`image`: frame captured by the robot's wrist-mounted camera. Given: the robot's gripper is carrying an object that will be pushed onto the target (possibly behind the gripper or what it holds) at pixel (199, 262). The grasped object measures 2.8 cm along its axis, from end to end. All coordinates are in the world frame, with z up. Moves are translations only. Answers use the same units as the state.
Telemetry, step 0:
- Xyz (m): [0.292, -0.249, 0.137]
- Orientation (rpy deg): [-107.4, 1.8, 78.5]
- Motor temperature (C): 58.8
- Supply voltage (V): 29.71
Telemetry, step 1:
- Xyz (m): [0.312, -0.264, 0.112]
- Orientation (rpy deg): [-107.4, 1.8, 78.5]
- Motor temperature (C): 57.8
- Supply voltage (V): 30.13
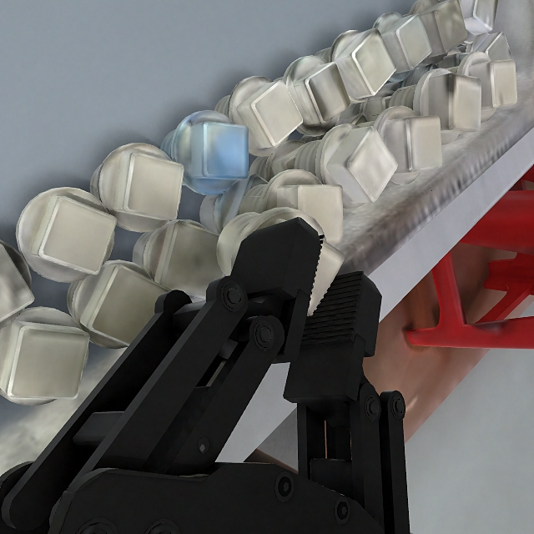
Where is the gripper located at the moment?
[0.312, -0.264, 0.112]
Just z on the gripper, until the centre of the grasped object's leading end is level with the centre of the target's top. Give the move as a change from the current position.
[0.000, 0.000, -0.022]
